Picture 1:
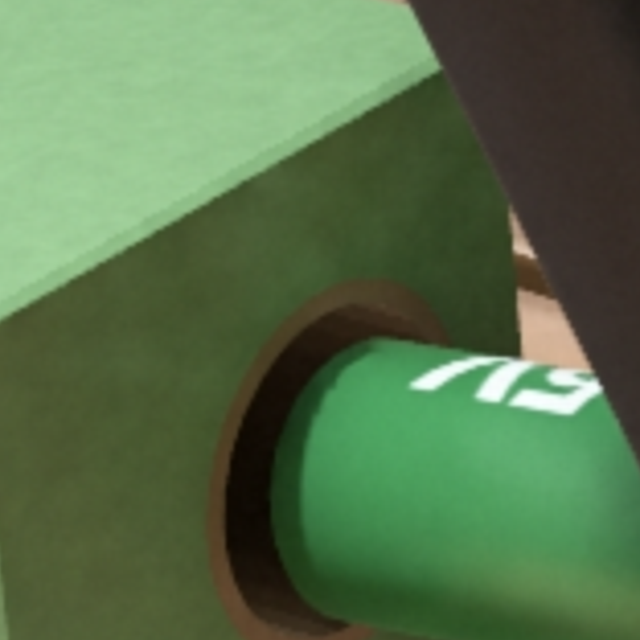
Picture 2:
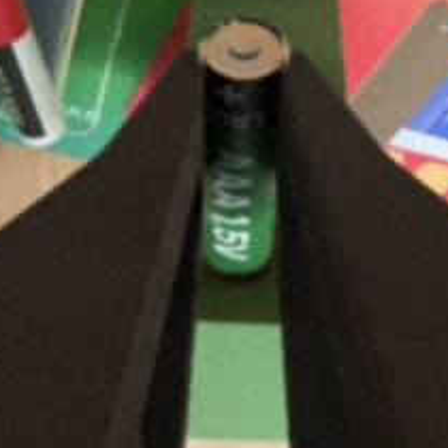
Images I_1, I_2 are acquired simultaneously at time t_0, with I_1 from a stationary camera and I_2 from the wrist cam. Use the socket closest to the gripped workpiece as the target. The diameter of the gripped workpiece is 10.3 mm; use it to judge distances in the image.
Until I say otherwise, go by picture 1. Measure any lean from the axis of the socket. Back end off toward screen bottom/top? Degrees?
Toward screen top, 5°

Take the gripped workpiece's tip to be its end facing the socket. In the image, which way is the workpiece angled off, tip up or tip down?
Tip down

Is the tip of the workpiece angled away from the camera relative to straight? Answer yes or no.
yes
